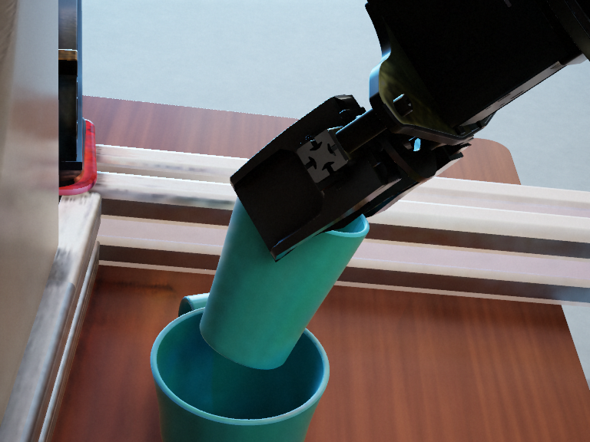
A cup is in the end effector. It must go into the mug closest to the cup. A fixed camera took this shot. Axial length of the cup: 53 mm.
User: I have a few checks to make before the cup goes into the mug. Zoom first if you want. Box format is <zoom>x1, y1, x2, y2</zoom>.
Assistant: <zoom>50, 122, 370, 442</zoom>
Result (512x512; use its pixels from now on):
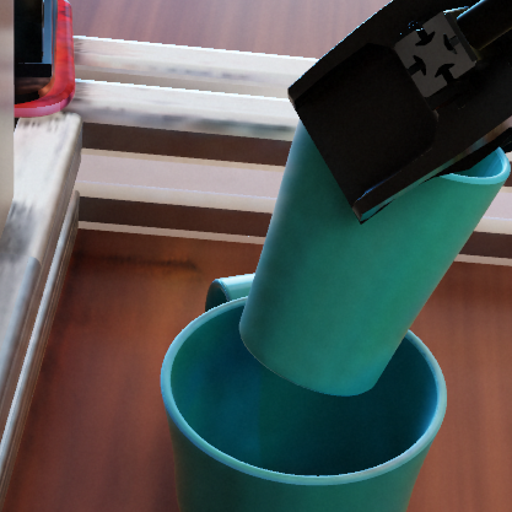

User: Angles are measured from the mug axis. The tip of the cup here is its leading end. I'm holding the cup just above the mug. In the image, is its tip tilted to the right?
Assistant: No

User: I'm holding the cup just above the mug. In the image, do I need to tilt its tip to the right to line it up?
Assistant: Yes

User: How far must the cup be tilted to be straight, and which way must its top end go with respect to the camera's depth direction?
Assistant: 13 degrees, top end toward the camera

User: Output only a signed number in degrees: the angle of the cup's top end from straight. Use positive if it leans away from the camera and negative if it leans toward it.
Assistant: 13

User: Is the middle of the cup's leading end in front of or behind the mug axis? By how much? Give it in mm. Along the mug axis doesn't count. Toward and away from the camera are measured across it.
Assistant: In front, 0.3 mm
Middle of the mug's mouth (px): (305,379)
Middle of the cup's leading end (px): (307,354)
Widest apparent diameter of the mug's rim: 268 px
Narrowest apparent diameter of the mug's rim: 176 px
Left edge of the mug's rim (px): (171,363)
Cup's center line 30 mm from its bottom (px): (364,227)
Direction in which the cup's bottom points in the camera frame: [-0.39, 0.86, 0.33]
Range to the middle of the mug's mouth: 34.7 cm
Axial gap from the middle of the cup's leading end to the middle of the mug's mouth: 6.8 mm
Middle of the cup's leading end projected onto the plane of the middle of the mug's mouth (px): (303,380)
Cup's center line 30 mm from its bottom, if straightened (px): (321,233)
